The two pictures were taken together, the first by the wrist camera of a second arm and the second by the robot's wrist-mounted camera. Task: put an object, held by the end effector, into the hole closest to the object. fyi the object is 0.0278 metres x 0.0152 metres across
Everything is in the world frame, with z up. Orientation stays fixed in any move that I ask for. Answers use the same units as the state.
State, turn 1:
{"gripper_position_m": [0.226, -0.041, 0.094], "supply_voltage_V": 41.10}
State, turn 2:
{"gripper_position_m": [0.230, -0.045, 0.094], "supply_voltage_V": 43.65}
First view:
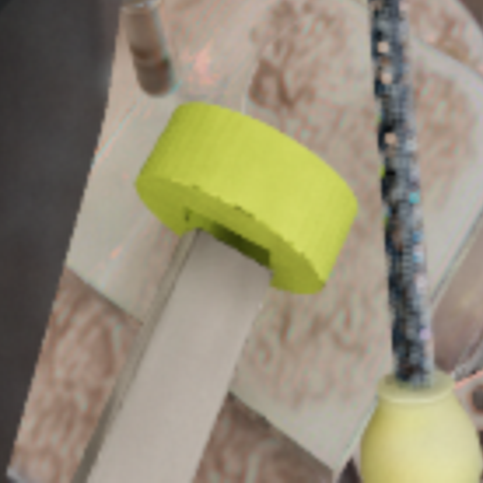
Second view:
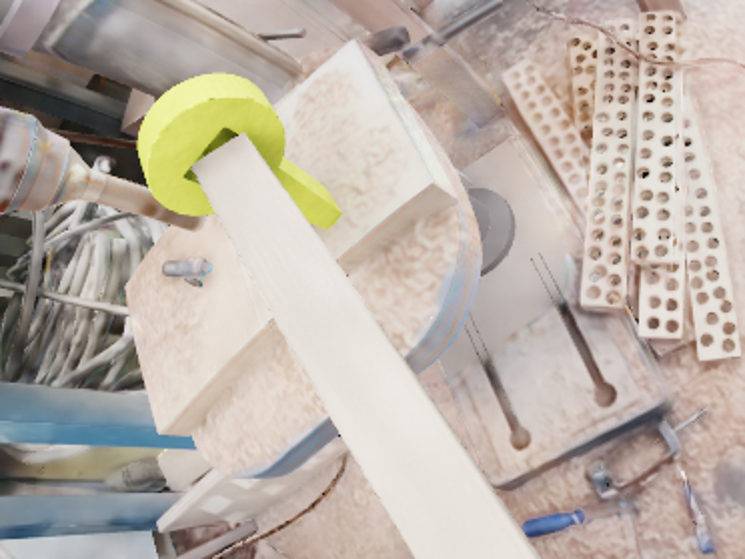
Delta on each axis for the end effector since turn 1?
[0.004, -0.004, 0.000]
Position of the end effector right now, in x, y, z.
[0.230, -0.045, 0.094]
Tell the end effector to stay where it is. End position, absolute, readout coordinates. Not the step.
[0.230, -0.045, 0.094]
